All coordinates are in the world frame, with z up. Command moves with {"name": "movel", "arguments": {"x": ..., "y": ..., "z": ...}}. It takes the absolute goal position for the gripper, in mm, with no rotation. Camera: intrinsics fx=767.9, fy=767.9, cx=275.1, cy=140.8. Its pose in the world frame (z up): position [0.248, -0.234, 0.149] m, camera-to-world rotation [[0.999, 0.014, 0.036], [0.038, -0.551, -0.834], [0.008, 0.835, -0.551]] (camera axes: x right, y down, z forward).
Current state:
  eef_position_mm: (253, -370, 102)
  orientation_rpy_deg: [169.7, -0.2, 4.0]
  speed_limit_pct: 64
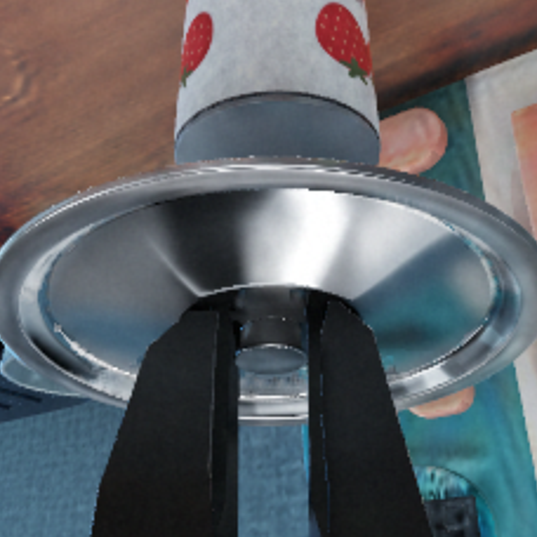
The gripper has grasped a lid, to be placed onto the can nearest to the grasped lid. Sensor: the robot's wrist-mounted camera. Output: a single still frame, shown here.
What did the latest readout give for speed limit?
64%
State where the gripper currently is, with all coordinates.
(253, -370, 102)
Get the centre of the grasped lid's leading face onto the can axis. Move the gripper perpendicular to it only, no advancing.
{"name": "movel", "arguments": {"x": 255, "y": -377, "z": 102}}
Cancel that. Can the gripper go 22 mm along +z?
{"name": "movel", "arguments": {"x": 253, "y": -370, "z": 124}}
